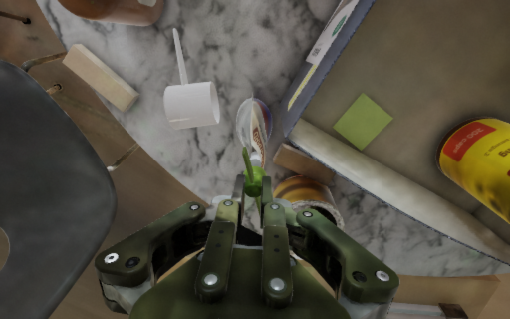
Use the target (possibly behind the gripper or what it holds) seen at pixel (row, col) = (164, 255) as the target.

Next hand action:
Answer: Tilt the held object's back end 11° toward the camera, pivoting on its leading end. Shift the held object 4.5 mm toward the camera. Then push it straight on.
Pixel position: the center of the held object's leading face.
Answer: [255, 173]
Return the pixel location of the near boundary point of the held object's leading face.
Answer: [255, 164]
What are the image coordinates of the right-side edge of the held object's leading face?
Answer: [266, 174]
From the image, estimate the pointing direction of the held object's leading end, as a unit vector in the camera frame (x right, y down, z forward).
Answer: [0.04, -0.58, 0.82]
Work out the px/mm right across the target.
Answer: 1.3
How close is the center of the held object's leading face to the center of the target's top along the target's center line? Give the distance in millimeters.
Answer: 7.5 mm
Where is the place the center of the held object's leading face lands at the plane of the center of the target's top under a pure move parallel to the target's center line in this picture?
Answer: [255, 169]
